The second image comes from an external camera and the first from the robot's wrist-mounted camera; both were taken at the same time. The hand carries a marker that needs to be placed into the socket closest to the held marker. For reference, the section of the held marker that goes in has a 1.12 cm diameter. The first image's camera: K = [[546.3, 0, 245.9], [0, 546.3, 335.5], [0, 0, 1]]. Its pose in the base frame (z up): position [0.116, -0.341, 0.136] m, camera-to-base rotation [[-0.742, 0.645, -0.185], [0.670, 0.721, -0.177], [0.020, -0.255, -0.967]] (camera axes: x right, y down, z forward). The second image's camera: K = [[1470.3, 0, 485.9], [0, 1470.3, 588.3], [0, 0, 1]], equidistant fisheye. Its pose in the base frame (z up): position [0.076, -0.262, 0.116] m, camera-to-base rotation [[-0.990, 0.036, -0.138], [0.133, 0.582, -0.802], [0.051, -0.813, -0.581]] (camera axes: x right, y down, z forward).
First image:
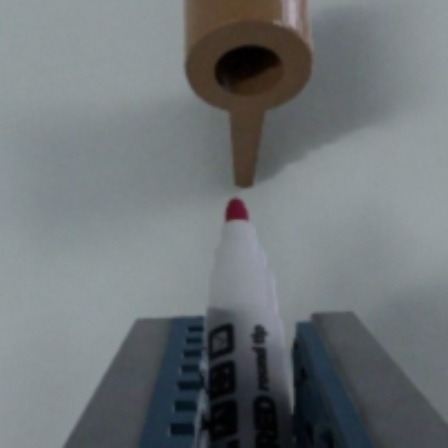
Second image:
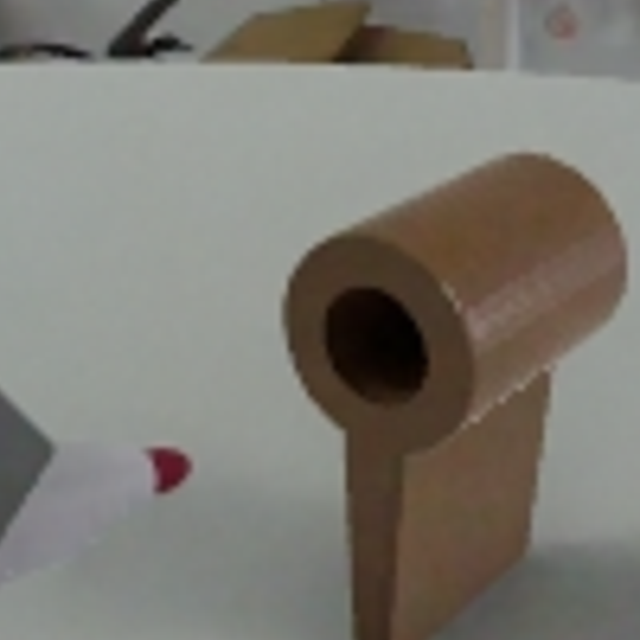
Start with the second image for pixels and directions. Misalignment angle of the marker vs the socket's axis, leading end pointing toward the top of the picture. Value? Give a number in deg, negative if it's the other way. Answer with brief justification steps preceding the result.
Leading end at (186, 463)
20 mm back along its center line: (26, 505)
If it were straight, that would be at (27, 565)
The difference has a component of 50.8 px toward the top of the picture
At about 12.21 px/mm, that's 50.8 / 12.21 = 4.2 mm
Its back end leans asin(4.2 / 20) = 12° that way, so its leading end points toward the bottom of the picture
Answer: -12

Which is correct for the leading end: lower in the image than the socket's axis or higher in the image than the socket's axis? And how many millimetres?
Lower, 0.1 mm

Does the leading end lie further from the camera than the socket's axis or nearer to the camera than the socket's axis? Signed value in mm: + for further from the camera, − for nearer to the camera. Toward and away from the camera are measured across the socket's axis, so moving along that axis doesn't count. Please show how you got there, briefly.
The second image: leading end at (186, 463), socket at (374, 347)
The first image: leading end at (235, 199), socket at (249, 72)
Let g be the gap along the axis, d the offset away from the second image's camera, and s the offset downward in the second image
s ≈ 0.1 mm
In the second image it looks 20.0 mm out along the axis: 0.68 g + 0.73 d = 20.0
In the first image it looks -3.6 mm across the axis (right is positive): -0.8 d + 0.6 s = -3.6
Solving: g = 24.5 mm, d = 4.6 mm
Answer: 4.6

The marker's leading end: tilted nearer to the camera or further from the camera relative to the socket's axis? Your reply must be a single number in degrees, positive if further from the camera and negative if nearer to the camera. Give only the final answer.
11
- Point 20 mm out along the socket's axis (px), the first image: (254, 167)
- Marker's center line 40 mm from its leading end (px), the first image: (247, 406)
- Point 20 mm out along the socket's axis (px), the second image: (245, 426)
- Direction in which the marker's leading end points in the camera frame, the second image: [0.49, -0.23, 0.84]
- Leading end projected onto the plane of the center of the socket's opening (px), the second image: (346, 364)
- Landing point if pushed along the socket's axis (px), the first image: (230, 83)

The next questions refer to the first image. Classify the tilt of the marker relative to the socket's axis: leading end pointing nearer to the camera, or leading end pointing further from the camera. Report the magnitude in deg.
Further, 16°

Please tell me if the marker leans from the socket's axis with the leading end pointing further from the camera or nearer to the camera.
Further
